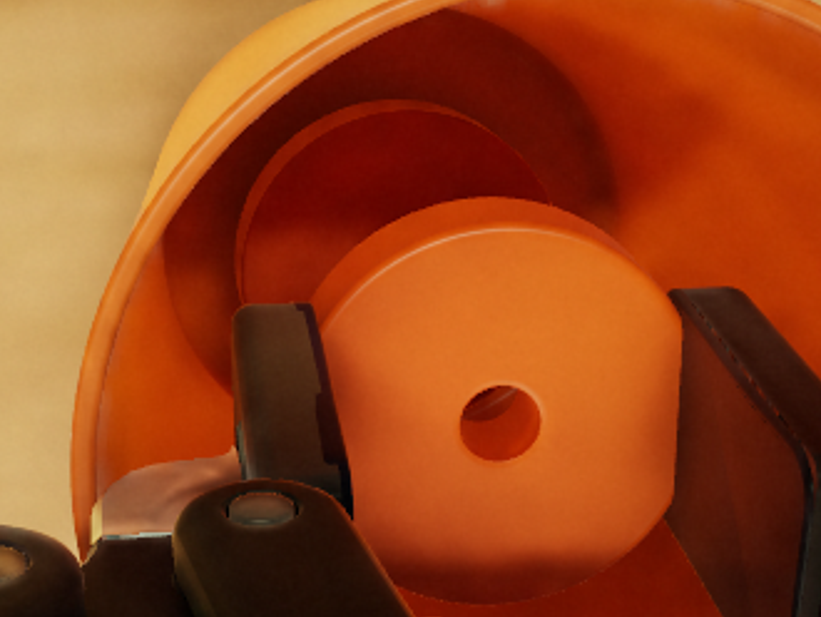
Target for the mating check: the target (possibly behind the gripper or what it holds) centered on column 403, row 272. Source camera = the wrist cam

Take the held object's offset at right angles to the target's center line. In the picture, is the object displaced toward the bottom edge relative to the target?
Yes

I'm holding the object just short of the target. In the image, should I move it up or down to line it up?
up

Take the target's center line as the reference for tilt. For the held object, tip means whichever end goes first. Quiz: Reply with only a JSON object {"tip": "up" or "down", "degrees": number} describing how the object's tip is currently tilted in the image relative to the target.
{"tip": "up", "degrees": 3}

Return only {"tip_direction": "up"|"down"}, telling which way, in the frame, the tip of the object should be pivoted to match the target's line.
{"tip_direction": "down"}

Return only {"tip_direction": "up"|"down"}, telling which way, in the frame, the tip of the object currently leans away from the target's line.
{"tip_direction": "up"}
